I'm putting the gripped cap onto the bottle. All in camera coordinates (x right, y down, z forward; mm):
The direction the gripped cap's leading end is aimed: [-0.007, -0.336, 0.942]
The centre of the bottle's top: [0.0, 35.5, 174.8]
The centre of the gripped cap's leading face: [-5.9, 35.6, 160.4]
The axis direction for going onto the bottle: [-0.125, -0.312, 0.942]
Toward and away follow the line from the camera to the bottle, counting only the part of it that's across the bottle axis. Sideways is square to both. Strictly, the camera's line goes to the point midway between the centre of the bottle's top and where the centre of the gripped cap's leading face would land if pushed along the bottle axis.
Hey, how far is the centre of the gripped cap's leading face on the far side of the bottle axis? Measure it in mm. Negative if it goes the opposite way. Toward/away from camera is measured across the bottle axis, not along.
-6

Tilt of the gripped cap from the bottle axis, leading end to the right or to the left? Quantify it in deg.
7° right

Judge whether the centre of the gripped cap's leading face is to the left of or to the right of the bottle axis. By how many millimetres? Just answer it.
7 mm left
